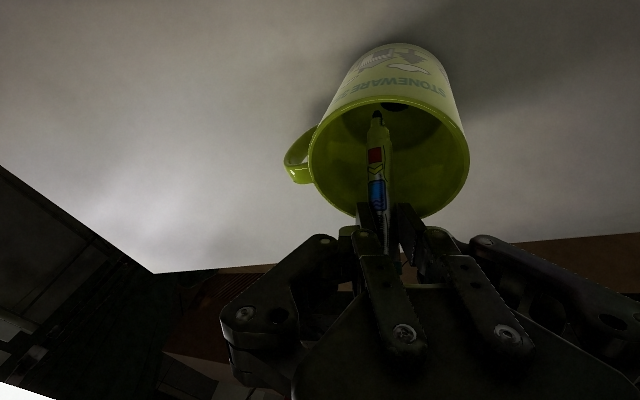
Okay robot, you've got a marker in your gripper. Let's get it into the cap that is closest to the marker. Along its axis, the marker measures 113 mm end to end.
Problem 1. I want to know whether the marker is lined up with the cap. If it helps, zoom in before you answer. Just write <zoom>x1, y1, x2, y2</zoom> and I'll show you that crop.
<zoom>330, 70, 430, 170</zoom>
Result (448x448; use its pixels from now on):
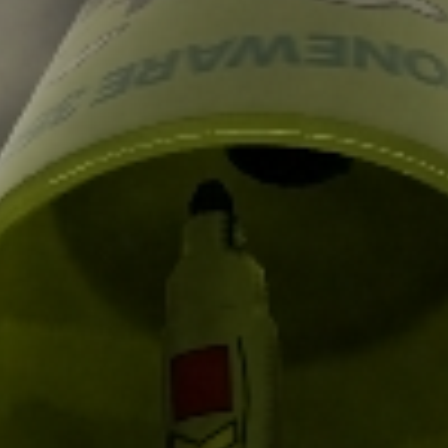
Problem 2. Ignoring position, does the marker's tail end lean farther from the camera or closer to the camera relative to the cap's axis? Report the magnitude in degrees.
1.6 deg closer
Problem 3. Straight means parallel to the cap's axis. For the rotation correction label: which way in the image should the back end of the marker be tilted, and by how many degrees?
Left, 15.4°
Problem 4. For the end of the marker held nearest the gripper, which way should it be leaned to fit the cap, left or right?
left
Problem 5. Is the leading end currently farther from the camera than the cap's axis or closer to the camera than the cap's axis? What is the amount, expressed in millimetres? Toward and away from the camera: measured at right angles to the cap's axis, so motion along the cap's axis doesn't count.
3.1 mm farther
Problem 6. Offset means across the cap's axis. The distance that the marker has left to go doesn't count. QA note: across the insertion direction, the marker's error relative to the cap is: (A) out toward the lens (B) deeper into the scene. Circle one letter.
B
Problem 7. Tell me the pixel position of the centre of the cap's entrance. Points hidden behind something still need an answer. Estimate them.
[284, 154]
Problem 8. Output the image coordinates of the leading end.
[209, 182]
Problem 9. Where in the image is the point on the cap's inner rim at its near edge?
[293, 125]
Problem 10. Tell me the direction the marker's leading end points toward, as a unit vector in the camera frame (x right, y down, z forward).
[0.00, -0.98, 0.22]
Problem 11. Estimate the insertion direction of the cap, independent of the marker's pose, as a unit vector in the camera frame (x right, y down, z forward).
[0.26, -0.95, 0.16]
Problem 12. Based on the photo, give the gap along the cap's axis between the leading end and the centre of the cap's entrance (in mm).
4.9
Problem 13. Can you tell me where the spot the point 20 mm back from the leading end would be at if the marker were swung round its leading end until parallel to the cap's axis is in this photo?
[179, 302]
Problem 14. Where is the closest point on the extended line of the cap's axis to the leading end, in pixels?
[277, 184]
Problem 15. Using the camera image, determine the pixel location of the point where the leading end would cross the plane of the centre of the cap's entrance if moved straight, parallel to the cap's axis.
[216, 153]
